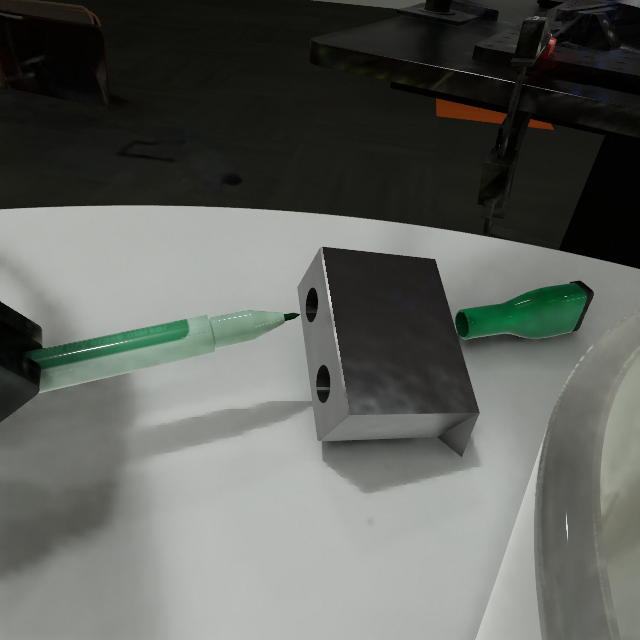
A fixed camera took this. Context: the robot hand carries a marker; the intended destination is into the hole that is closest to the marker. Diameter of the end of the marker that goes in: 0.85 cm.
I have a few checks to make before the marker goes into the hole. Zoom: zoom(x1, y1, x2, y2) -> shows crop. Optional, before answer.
zoom(220, 220, 410, 410)
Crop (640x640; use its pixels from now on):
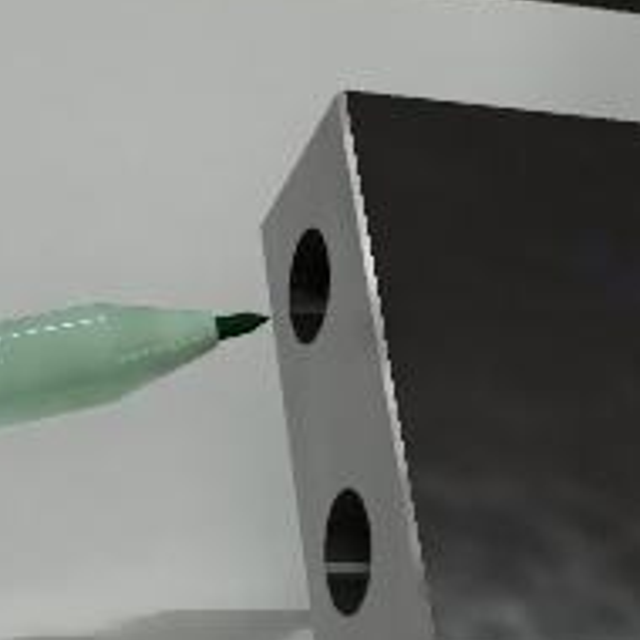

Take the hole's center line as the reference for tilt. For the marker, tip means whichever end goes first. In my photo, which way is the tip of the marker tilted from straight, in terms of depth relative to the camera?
Toward the camera

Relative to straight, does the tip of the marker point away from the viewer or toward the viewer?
toward

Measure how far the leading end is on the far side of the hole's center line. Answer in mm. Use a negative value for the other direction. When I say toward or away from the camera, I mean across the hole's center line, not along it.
-4

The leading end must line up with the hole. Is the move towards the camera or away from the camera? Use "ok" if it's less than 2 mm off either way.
Away

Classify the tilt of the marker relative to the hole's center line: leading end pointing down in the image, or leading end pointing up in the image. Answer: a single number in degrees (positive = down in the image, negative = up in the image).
-15

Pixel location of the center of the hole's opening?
[308, 286]

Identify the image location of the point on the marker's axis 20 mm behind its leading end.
[31, 369]

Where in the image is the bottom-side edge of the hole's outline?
[305, 345]

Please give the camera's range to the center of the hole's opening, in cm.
14.6 cm

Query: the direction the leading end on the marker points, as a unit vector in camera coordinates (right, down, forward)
[0.93, -0.21, 0.29]

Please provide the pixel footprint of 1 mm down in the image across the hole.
11.8

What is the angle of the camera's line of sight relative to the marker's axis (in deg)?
75°

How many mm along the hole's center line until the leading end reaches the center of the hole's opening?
4 mm

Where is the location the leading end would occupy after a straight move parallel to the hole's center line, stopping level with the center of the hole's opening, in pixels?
[322, 320]

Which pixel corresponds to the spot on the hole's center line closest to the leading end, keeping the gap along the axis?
[259, 283]
